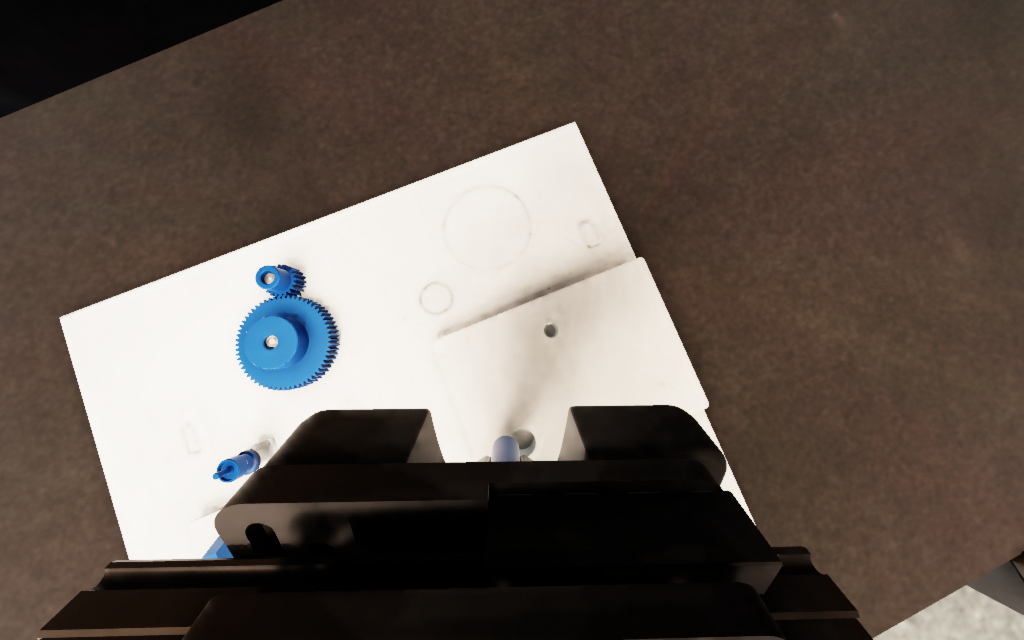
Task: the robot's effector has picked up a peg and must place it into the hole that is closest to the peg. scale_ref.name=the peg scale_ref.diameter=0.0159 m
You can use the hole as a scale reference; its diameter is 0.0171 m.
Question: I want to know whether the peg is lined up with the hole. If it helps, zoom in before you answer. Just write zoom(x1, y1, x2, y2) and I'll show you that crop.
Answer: zoom(470, 390, 570, 490)
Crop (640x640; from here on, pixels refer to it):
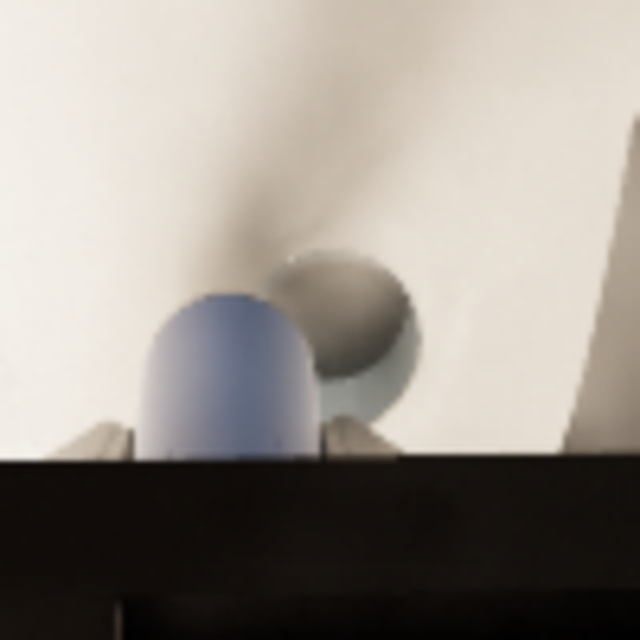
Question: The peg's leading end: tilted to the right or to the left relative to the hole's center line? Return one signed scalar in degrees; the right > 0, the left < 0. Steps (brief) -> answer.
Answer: Leading end at (228, 378)
10 mm back along its center line: (227, 420)
If it were straight, that would be at (226, 418)
The difference has a component of 0.8 px to the right
At about 11.54 px/mm, that's 0.8 / 11.54 = 0.1 mm
Its back end leans asin(0.1 / 10) = 1° that way, so its leading end points to the left
Answer: -1
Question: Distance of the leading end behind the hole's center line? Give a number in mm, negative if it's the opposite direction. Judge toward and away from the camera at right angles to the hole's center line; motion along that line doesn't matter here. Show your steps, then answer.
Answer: Leading end at (228, 378), hole at (332, 340)
Gap along the axis ≈ 11.0 mm
Pushed straight in, it lands at (229, 339)
Its miss has a component of 5.5 px toward the viewer
Scale that way ≈ 10.56 px/mm
Offset = 5.5 / 10.56 = 0.5 mm
Answer: -0.5
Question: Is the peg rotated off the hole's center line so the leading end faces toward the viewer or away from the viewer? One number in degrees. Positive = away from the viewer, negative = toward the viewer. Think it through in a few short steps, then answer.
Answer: If it were straight, the peg would be seen about 19° from end-on
It's seen about 19° from end-on
Its back end leans 19 - 19 = 0°
Answer: 0
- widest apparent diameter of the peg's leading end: 177 px
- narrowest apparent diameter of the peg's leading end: 171 px
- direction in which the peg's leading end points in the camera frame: [-0.02, 0.07, 1.00]
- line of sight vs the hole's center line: 18°
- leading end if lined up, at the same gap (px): (337, 379)
